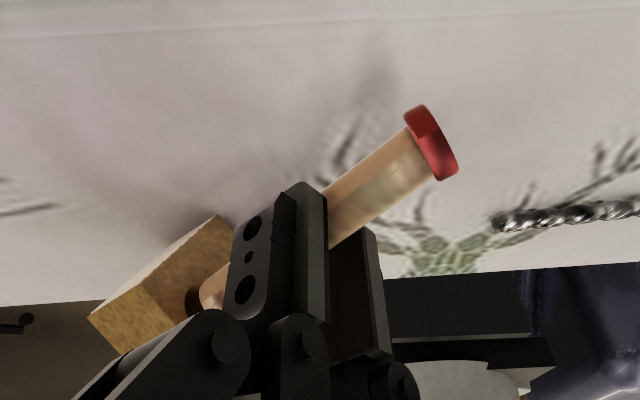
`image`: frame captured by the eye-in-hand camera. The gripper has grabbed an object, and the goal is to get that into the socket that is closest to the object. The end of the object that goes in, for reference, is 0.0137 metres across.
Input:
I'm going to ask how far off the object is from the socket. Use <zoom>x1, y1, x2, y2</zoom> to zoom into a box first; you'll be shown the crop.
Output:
<zoom>140, 260, 240, 360</zoom>
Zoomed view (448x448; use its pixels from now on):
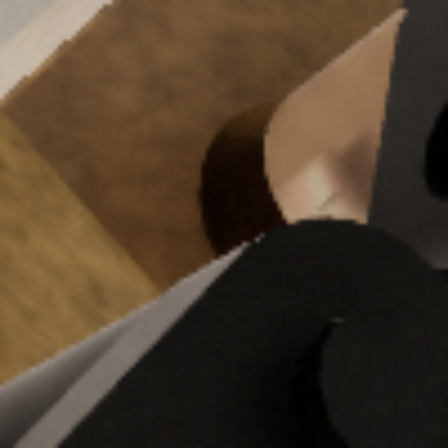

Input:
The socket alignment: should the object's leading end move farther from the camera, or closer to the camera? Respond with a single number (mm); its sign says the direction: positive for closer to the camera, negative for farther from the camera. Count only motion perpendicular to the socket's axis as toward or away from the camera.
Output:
-0.9

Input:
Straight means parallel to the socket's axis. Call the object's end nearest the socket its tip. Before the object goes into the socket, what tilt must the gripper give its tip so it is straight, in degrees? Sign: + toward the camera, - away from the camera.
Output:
-6°

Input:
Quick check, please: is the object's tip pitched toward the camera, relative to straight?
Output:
Yes
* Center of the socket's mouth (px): [291, 206]
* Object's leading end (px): [340, 182]
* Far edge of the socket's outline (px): [365, 168]
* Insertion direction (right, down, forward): [-0.74, 0.43, 0.51]
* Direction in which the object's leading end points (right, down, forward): [-0.73, 0.55, 0.40]
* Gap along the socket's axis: 6.6 mm
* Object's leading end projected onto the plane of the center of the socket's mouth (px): [282, 212]
